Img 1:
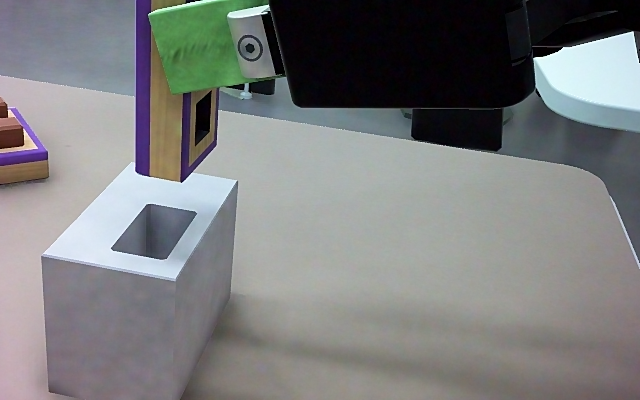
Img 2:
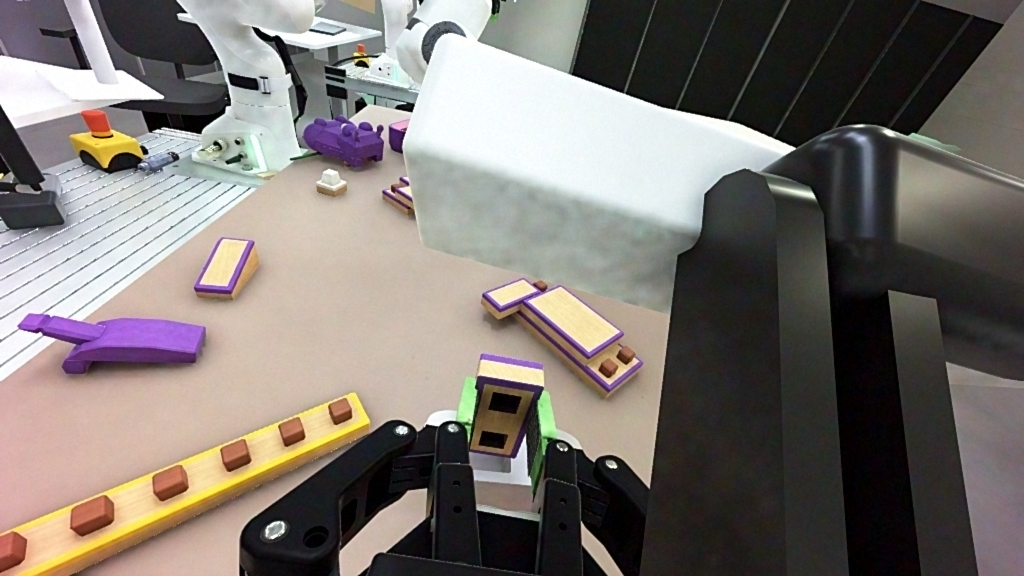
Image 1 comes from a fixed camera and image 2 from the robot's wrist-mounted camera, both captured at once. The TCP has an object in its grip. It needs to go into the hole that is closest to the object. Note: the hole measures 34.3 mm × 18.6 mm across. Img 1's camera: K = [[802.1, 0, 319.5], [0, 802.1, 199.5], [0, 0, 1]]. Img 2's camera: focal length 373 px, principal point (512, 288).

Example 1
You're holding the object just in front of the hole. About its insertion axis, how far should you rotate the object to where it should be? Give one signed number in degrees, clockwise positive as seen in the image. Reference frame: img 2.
-3°
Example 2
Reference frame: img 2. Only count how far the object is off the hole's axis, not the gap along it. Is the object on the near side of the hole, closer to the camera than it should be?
Yes
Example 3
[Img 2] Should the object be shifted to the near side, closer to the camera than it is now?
No
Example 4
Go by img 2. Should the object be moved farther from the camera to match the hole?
Yes
